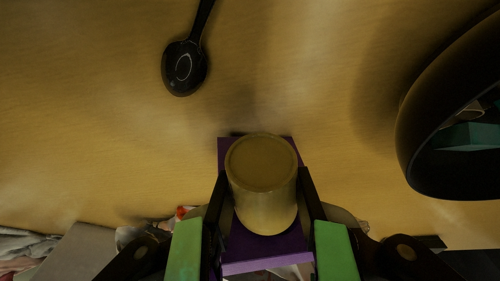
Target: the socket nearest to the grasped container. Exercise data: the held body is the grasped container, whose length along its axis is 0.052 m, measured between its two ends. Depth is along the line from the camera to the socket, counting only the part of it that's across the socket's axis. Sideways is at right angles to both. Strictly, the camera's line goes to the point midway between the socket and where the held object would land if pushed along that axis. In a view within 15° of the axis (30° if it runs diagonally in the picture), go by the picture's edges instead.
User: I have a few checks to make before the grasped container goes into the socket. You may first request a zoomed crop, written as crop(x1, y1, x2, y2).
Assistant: crop(190, 111, 360, 281)
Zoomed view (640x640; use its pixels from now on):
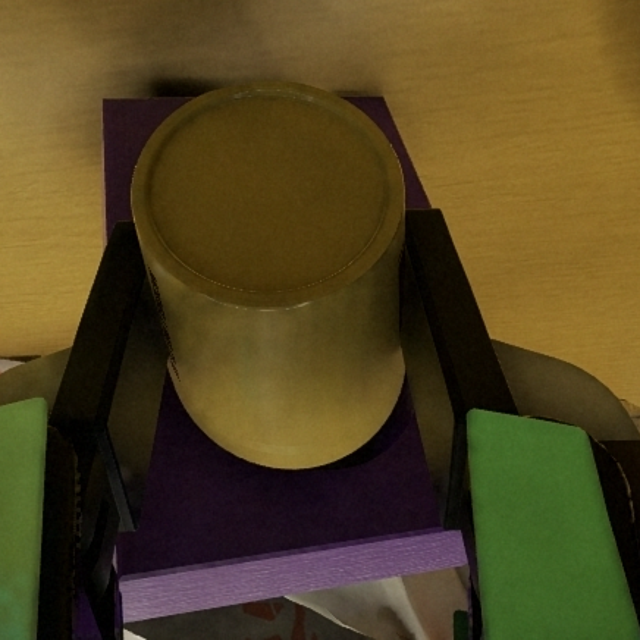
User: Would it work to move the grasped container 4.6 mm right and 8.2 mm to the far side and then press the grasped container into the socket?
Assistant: No. Tilt the grasped container's rear end 12 degrees right and 8 degrees to the far side, pivoting on its leading end. Then make that move, and slide it straight in.
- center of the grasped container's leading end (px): (283, 335)
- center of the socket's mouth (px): (307, 340)
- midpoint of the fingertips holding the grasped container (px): (276, 253)
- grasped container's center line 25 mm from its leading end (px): (275, 270)
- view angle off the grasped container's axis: 24 degrees
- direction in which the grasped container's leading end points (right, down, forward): [0.12, 0.68, 0.73]
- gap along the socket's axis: 12.1 mm
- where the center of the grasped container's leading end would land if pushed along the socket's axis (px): (271, 362)
